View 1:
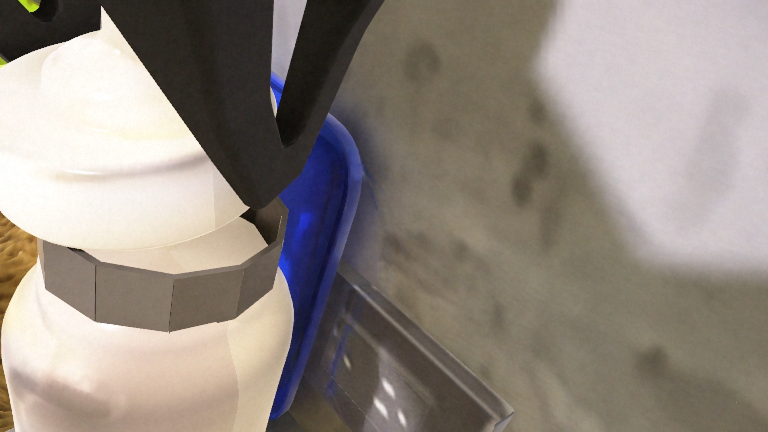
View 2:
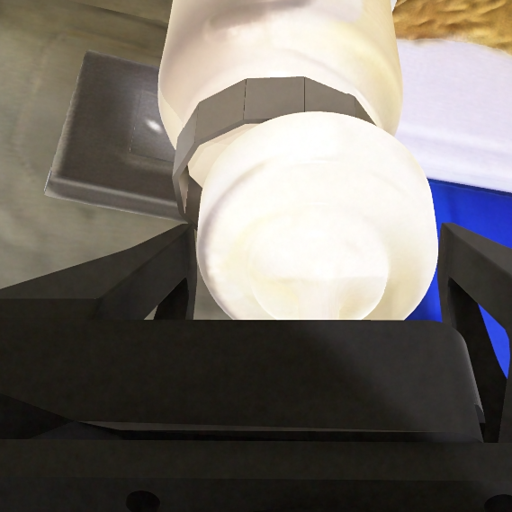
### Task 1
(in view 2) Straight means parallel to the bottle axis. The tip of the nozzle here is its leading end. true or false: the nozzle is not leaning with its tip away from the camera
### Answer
false
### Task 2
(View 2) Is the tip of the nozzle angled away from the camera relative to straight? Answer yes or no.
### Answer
yes
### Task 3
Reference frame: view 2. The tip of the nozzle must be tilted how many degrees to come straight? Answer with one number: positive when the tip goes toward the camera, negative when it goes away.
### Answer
+11°
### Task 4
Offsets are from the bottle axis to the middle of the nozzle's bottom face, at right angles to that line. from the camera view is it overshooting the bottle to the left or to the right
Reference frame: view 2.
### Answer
to the right
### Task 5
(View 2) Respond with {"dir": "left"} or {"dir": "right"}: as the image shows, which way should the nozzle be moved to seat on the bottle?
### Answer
{"dir": "left"}
